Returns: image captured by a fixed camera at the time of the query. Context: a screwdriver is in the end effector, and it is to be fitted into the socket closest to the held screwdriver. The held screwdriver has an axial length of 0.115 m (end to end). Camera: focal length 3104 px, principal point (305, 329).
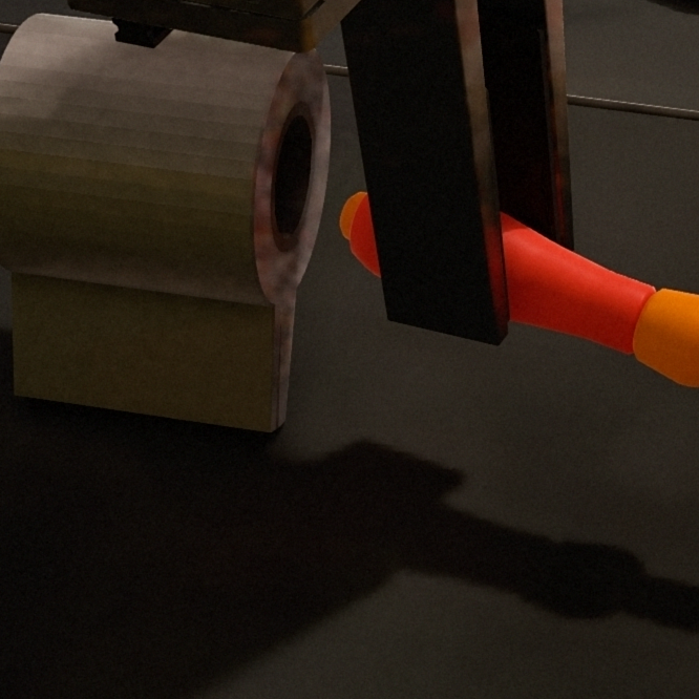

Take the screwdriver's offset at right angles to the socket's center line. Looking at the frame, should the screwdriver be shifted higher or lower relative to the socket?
Higher

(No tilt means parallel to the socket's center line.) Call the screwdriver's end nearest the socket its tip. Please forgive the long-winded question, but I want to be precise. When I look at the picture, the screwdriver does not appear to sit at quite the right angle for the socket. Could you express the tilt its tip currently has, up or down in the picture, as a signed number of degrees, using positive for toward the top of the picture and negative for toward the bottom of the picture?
+12°

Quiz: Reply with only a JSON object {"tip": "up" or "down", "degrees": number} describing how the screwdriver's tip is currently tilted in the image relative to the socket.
{"tip": "up", "degrees": 12}

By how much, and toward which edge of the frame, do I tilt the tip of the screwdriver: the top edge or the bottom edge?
12° toward the bottom edge

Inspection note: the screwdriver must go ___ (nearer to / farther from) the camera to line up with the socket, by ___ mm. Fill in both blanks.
Farther from, 2.9 mm

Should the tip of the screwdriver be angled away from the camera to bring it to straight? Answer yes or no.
no

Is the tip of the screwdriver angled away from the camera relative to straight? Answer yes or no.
yes

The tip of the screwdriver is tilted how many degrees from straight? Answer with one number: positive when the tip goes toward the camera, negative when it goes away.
-6°
